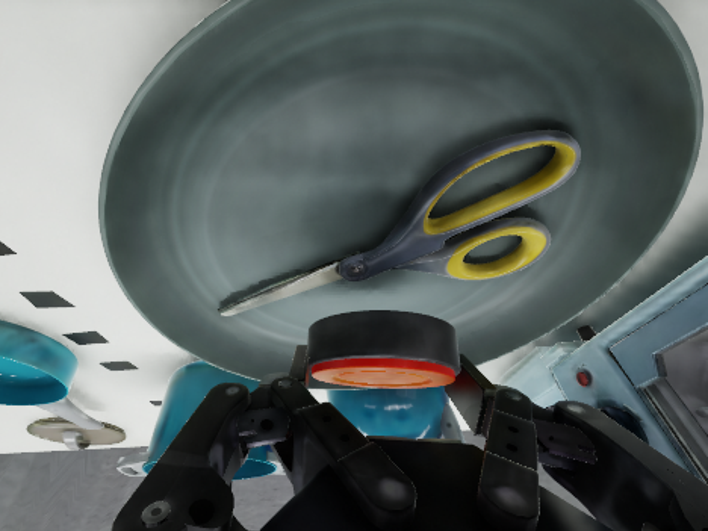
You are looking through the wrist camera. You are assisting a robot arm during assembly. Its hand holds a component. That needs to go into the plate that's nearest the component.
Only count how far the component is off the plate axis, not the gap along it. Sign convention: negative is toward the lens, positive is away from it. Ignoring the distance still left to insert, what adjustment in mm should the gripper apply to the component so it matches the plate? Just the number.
-10

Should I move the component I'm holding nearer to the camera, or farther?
I should move it nearer.

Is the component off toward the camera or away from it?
away

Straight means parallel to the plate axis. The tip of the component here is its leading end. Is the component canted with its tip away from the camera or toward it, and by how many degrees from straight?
Tip toward the camera, 14.2°

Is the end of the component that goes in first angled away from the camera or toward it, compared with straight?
toward

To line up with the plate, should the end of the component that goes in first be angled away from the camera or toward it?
away

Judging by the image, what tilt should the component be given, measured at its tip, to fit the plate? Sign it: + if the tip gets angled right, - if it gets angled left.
-9.5°

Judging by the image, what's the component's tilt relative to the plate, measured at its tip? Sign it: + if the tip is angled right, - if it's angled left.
9.5°

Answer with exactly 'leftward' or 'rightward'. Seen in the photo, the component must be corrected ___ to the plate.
rightward

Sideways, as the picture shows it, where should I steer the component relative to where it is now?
Further right

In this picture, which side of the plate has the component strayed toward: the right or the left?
It has strayed toward the left.
